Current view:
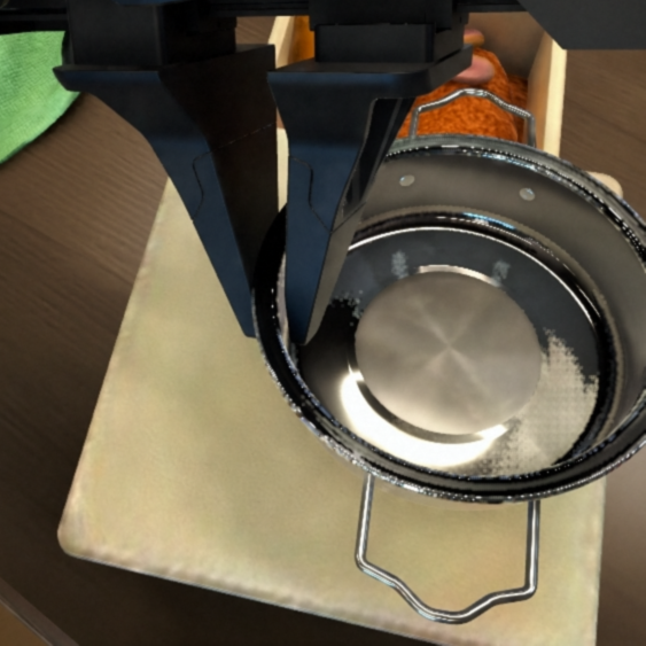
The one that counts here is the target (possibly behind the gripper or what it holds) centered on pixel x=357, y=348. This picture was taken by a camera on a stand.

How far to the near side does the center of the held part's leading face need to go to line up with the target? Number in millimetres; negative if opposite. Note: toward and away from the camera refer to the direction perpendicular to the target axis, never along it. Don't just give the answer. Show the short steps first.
Bottom at (446, 348), target at (357, 348)
Gap along the axis ≈ 24.3 mm
Pushed straight on, it lands at (436, 374)
Its miss has a component of 7.7 px to the near side
Scale that way ≈ 3.19 px/mm
Offset = 7.7 / 3.19 = 2.4 mm
So: -2.4

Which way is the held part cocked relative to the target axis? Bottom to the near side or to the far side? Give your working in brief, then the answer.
Bottom at (446, 348)
30 mm back along its center line: (464, 289)
If it were straight, that would be at (462, 308)
The difference has a component of 20.4 px to the far side
At about 3.95 px/mm, that's 20.4 / 3.95 = 5.2 mm
Its upper end leans asin(5.2 / 30) = 10° that way, so its bottom points to the near side
So: Near side

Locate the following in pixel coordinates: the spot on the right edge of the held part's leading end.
(612, 384)

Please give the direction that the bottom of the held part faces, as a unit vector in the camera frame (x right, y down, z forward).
[0.04, 0.54, 0.84]

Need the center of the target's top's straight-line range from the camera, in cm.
23.6 cm

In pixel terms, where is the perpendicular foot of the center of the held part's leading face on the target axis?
(358, 321)

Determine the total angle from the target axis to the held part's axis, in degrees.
10
